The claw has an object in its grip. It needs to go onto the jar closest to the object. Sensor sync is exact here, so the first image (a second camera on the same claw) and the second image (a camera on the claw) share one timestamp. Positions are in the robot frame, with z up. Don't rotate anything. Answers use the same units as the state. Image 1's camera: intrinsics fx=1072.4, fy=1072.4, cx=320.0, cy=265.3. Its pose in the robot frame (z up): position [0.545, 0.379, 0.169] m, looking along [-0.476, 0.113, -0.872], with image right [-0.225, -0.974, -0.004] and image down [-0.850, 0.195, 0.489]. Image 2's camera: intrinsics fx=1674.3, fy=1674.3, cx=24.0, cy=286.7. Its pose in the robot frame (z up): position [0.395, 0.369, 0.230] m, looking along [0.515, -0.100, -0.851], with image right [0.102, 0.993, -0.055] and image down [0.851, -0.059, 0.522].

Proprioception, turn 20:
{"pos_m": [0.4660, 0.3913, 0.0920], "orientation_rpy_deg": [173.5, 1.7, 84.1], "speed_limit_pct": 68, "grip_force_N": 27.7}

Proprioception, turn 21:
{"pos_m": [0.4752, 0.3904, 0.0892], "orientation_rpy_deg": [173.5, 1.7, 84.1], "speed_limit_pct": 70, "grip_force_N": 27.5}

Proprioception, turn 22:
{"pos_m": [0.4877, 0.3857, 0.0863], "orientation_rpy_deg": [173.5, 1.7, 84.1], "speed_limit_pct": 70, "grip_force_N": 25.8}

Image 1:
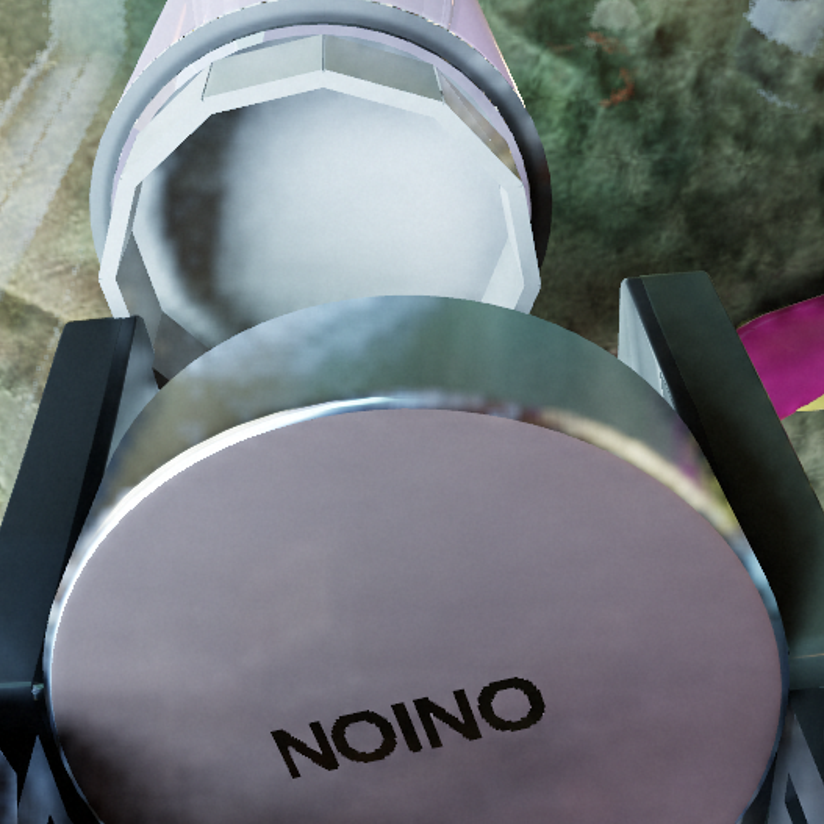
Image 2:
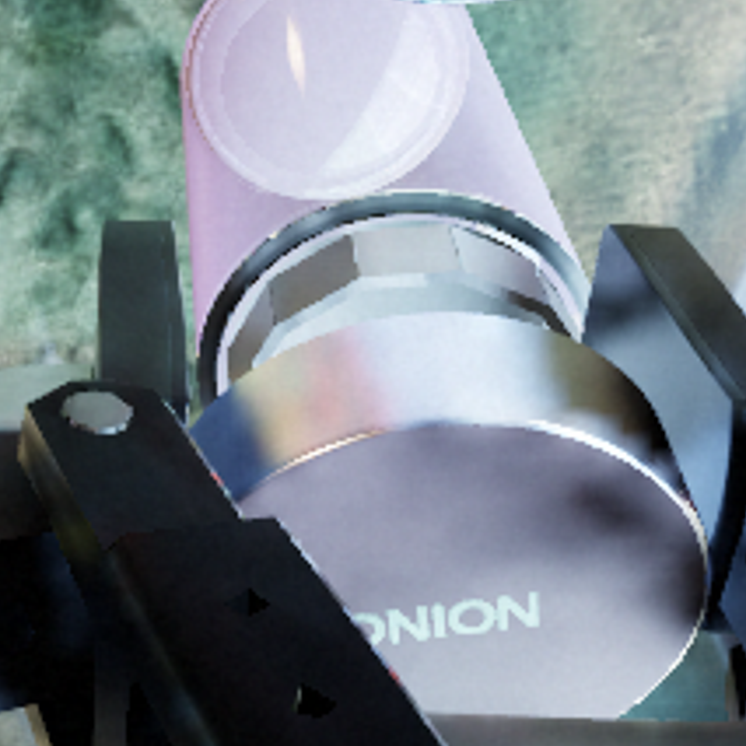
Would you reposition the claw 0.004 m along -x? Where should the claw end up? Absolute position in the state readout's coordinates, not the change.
[0.4837, 0.3857, 0.0863]
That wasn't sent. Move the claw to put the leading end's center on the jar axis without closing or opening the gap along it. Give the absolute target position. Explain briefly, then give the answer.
Now at [0.4877, 0.3857, 0.0863]
Move by [0.0100, 0.0037, 0.0000]
x: 0.4877 + 0.0100 = 0.4977
y: 0.3857 + 0.0037 = 0.3894
z: 0.0863 + 0.0000 = 0.0863
Final answer: [0.4977, 0.3894, 0.0863]
